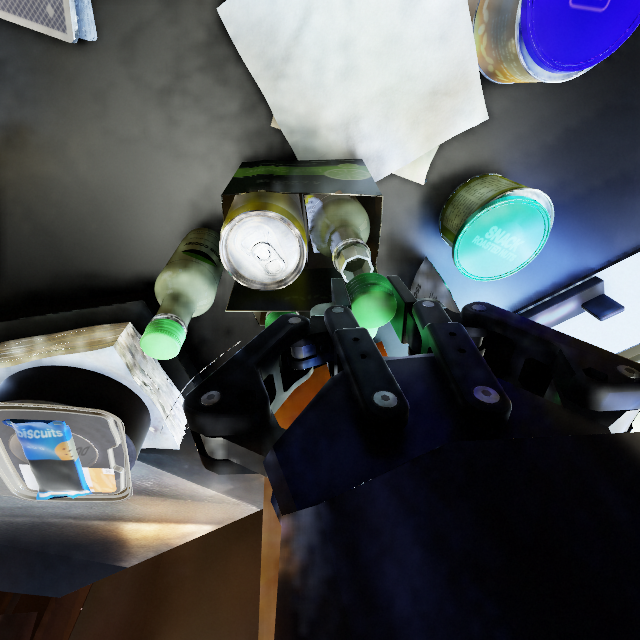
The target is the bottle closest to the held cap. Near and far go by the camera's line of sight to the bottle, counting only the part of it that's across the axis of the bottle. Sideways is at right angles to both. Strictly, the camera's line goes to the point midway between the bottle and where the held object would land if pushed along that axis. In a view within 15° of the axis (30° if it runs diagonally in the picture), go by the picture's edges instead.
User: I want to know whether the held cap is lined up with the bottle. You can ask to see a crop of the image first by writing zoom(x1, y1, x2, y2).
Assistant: zoom(310, 230, 410, 330)
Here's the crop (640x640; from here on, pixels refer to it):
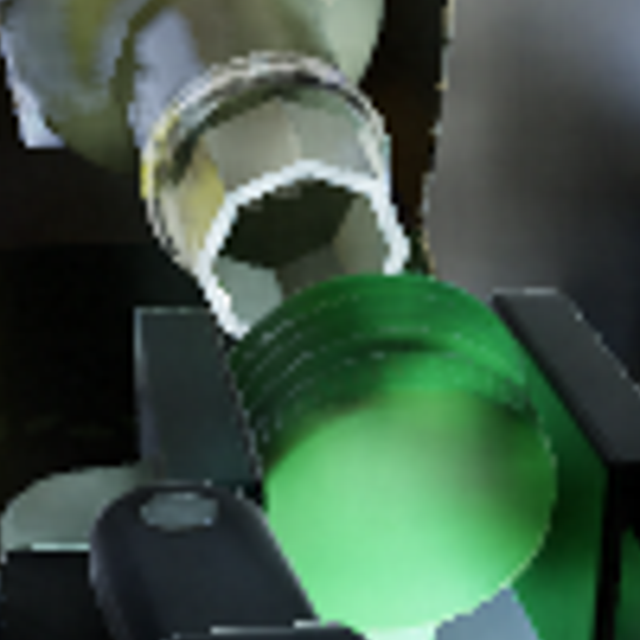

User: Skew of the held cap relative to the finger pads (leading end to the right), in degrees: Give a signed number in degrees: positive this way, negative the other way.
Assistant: 0

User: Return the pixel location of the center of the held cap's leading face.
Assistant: (361, 391)

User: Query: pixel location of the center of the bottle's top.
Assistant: (301, 261)

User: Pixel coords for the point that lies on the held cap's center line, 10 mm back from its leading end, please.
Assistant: (382, 465)

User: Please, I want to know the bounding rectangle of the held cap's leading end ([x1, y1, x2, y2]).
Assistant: [209, 261, 513, 509]

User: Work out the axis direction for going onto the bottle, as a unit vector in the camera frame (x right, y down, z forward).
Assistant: [-0.10, -0.60, 0.79]

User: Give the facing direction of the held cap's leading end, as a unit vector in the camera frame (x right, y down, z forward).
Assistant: [-0.05, -0.66, 0.75]

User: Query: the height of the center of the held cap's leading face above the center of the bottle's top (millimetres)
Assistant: 27.4

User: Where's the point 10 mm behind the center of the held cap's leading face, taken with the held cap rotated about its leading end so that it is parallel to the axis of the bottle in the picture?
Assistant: (389, 458)

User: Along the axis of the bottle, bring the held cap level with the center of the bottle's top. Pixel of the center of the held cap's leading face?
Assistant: (296, 239)

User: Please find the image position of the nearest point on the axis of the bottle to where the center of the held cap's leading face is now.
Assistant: (366, 415)
